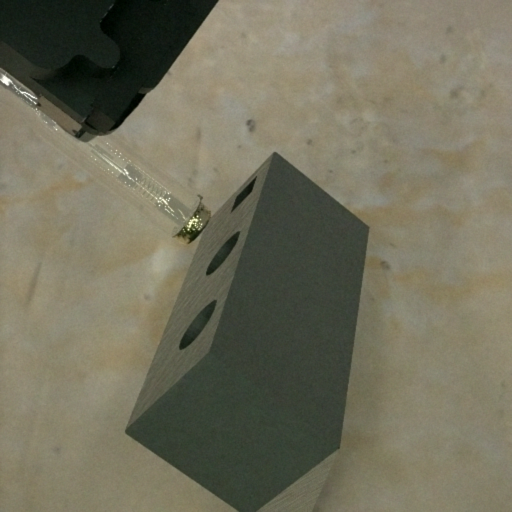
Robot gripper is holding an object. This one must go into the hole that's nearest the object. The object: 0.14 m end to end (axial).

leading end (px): [201, 230]
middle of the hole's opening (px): [223, 253]
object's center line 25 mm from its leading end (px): [132, 177]
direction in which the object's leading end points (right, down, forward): [0.77, 0.59, 0.25]
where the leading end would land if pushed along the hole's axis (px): [226, 249]
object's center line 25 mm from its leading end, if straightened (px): [132, 177]
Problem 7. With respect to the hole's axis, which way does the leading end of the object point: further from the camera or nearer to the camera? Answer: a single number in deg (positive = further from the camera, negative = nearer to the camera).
+1
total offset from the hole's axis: 1.6 mm
